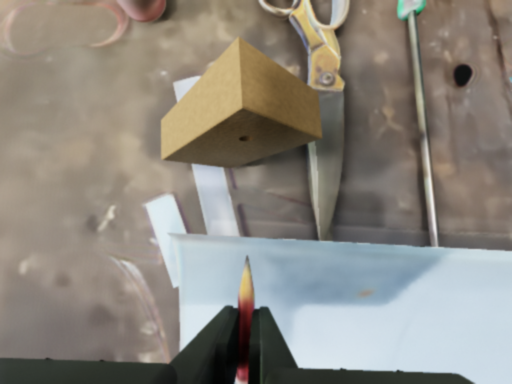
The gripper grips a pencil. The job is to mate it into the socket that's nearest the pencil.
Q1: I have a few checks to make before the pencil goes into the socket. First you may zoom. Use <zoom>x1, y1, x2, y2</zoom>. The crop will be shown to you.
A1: <zoom>140, 100, 410, 370</zoom>
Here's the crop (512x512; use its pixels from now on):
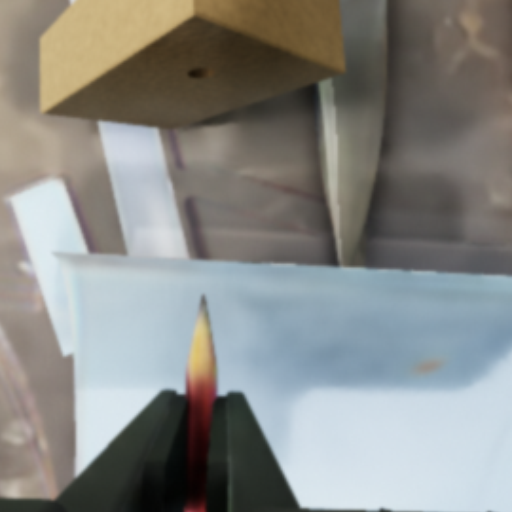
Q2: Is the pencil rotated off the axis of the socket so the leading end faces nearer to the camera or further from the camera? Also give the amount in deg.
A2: Nearer, 1°
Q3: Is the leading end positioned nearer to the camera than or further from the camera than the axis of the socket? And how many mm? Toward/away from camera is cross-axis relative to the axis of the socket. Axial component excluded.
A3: Nearer, 1.9 mm
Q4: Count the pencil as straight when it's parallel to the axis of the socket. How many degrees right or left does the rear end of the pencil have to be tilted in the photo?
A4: 5° right.
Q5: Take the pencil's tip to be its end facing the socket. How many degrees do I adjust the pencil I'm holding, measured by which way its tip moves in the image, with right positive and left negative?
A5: -5°
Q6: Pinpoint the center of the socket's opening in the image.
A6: [201, 73]
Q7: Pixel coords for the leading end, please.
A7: [203, 294]
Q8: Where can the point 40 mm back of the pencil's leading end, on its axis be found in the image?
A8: [198, 476]
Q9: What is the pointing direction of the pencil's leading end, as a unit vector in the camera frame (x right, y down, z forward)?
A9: [0.02, -1.00, 0.09]
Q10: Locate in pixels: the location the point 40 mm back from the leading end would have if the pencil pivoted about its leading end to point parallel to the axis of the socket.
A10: [213, 477]
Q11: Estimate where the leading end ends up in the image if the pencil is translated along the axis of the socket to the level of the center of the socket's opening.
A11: [191, 71]
